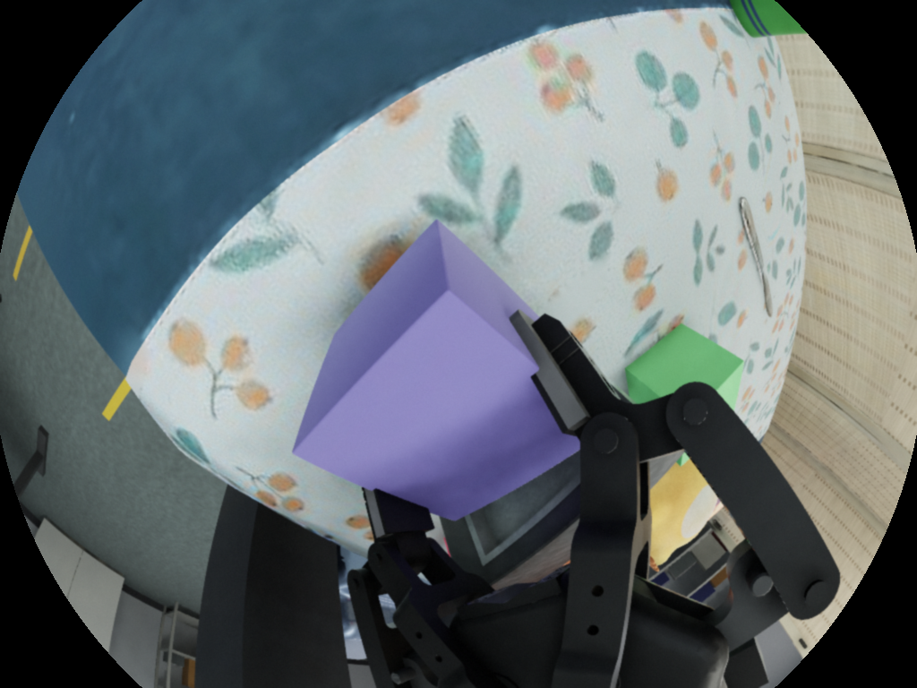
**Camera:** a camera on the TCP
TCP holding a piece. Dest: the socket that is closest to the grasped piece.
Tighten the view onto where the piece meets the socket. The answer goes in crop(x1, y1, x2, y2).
crop(240, 150, 740, 650)
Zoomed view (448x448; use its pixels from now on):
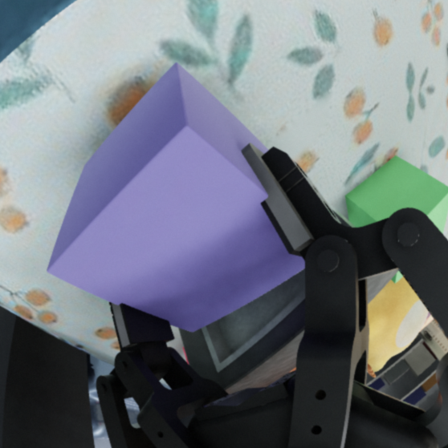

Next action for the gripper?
Tilt the piece's rear end 8° down in the image, pivoting on its leading end. Twist it 12° counterclockwise, as seen from its rear end. Shift the piece 12.2 mm down in the image and 1.9 mm away from the camera. Then slide it straight in.

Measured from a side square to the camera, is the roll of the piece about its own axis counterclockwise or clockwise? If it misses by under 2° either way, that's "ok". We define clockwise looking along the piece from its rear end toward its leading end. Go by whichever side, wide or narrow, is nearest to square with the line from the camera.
clockwise

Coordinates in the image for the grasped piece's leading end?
(238, 239)

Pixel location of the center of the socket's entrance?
(241, 266)

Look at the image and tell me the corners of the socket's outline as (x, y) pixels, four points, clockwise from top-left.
(256, 179), (331, 260), (220, 363), (184, 267)

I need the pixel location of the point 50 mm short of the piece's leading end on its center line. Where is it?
(156, 184)

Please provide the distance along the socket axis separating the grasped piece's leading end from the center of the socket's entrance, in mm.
10.6 mm

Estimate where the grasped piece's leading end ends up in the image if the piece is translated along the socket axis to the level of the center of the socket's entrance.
(252, 245)

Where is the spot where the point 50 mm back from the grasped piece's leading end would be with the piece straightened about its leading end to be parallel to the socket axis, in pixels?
(147, 198)

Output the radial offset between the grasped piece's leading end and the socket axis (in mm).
12.3 mm
